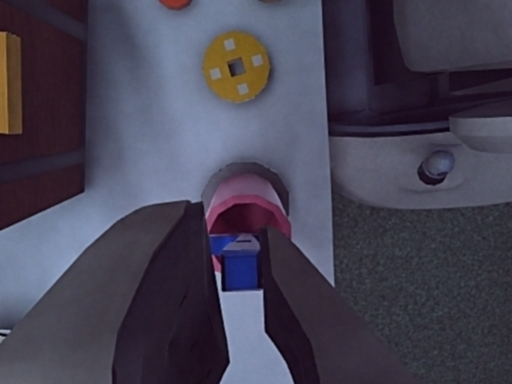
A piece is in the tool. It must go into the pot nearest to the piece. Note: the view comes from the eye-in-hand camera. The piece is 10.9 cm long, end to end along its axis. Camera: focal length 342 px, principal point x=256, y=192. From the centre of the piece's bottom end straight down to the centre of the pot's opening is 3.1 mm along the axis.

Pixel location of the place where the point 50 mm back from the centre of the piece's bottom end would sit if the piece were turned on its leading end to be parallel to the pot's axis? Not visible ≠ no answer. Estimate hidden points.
x=248, y=290
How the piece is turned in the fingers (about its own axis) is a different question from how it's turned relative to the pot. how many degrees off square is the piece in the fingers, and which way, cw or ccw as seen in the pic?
2° cw
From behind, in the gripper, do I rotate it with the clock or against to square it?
against
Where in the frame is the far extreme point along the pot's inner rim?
x=247, y=274
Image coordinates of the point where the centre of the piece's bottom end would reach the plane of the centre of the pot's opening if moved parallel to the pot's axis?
x=246, y=238
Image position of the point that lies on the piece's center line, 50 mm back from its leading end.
x=245, y=248
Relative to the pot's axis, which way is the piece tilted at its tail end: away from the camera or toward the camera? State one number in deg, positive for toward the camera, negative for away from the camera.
17
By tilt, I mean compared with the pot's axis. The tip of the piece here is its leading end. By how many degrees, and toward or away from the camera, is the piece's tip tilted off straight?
17 degrees, away from the camera.
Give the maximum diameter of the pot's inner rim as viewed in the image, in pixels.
76 px
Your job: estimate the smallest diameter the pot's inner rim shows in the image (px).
71 px
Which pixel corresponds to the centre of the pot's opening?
x=246, y=238
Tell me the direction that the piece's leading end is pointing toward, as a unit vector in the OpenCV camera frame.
[-0.02, 0.09, 1.00]
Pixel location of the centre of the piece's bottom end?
x=247, y=240
